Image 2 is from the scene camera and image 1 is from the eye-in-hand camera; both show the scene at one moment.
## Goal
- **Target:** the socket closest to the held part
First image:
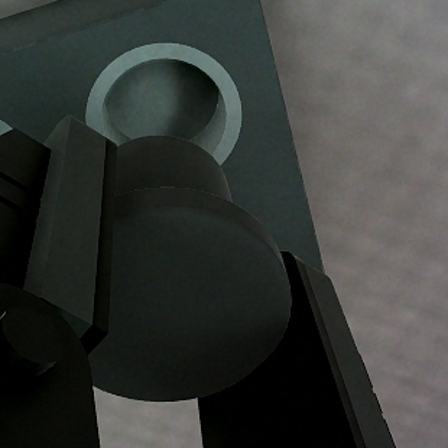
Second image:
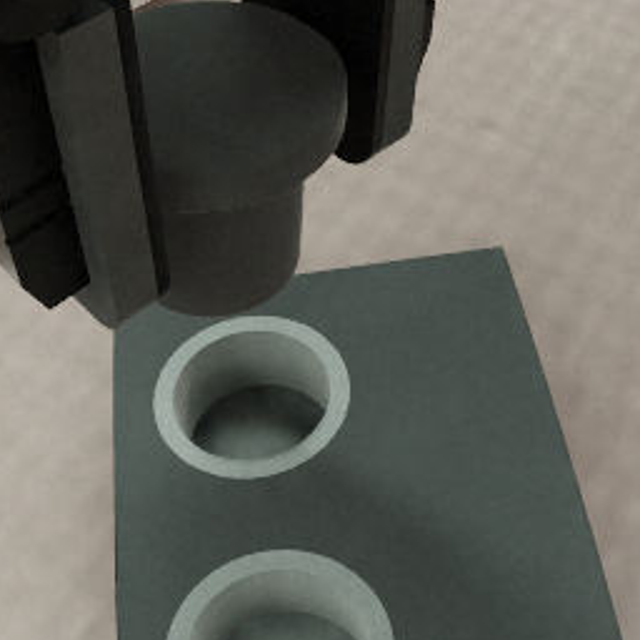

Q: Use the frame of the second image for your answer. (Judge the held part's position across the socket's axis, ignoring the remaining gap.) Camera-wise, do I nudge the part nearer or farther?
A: farther
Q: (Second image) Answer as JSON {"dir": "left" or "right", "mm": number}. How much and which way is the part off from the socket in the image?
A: {"dir": "left", "mm": 1.0}
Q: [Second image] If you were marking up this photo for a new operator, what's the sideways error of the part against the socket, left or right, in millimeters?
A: Left, 1.0 mm
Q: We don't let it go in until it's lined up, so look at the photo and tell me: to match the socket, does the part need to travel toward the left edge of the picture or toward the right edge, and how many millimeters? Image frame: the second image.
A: Toward the right edge, 1.0 mm
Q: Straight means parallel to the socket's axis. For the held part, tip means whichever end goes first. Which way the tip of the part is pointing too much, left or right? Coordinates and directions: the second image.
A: It points too much to the left.
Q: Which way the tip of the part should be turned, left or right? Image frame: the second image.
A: It should be turned to the right.
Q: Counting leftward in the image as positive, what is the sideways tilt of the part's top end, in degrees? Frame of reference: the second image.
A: -5°
